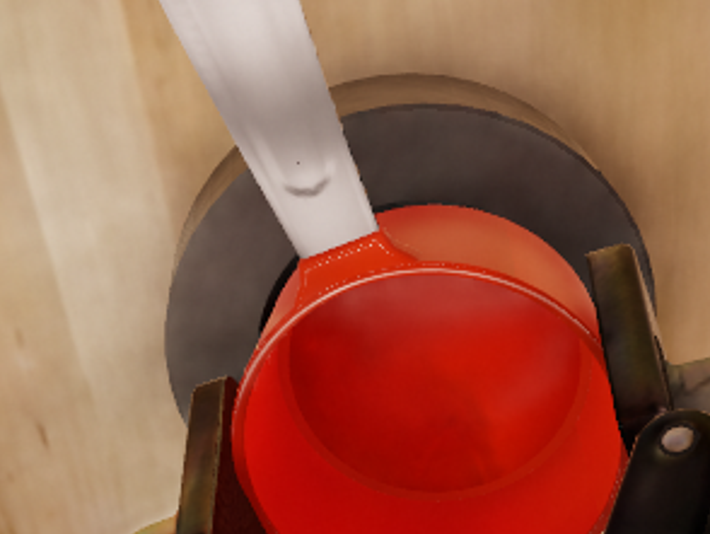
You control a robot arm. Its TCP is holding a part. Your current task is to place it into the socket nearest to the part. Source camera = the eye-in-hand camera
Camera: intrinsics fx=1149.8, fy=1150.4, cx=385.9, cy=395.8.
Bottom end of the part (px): (433, 363)
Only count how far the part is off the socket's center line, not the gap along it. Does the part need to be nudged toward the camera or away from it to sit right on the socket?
Away from it
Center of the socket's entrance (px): (415, 349)
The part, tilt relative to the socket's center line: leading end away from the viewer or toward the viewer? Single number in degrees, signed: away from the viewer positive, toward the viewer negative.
5
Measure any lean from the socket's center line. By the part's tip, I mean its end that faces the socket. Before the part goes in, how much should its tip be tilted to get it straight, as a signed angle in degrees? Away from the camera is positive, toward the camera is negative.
-5°
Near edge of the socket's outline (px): (375, 206)
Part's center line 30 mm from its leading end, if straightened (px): (460, 454)
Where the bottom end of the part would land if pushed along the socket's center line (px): (414, 294)
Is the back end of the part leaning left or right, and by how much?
Left, 8°
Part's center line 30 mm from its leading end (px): (430, 446)
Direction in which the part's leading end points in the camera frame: [0.05, -0.45, 0.89]
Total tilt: 9°
